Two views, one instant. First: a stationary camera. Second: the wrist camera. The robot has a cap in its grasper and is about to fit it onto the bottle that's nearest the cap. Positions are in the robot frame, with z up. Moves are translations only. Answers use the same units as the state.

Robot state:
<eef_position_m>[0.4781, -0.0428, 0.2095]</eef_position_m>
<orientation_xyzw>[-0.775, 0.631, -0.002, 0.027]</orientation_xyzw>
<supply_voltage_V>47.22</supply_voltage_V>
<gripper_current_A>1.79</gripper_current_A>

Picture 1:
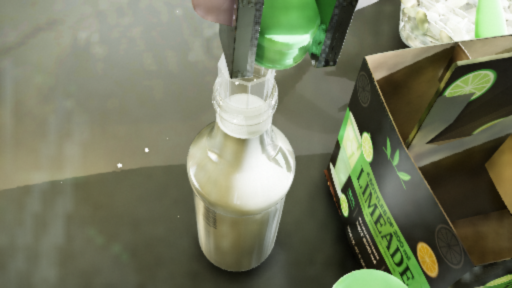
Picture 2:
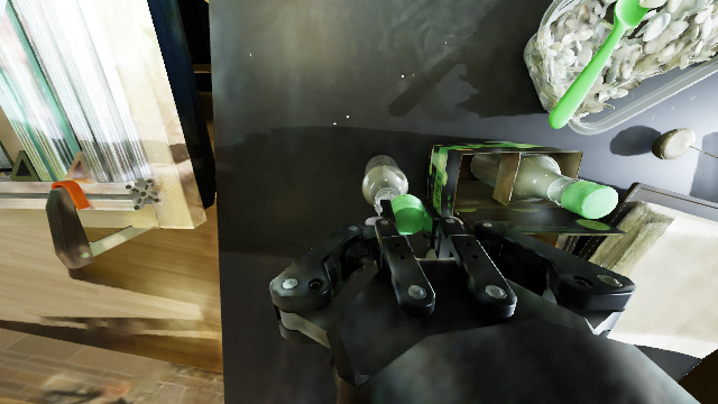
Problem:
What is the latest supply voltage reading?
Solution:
47.22 V
